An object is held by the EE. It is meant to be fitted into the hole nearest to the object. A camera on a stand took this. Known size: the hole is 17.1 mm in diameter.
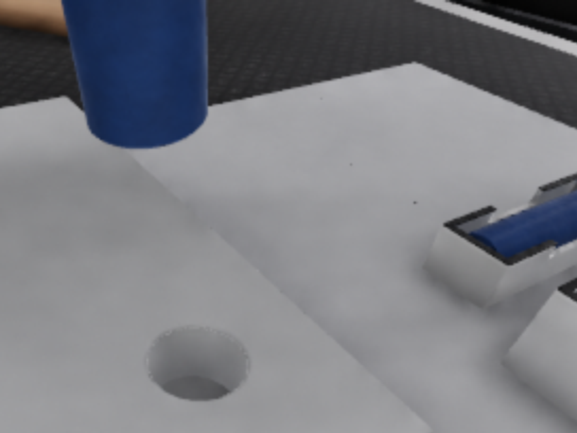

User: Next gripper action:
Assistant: Tilt the object's tail end 5° right and 5° to the far side, pivoting on its lower end. Move the object 8.2 mm right and 8.4 mm to the near side. Then guide it straight in.
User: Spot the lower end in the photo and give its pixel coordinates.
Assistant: (147, 118)
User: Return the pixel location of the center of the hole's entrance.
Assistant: (197, 359)
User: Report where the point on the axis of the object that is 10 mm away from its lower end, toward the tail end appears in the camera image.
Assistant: (137, 24)
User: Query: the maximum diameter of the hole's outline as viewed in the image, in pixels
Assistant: 102
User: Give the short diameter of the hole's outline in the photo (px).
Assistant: 74
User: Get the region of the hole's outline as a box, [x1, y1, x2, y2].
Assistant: [146, 324, 248, 398]
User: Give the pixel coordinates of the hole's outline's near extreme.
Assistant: (198, 399)
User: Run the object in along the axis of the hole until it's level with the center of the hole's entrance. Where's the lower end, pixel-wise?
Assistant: (152, 325)
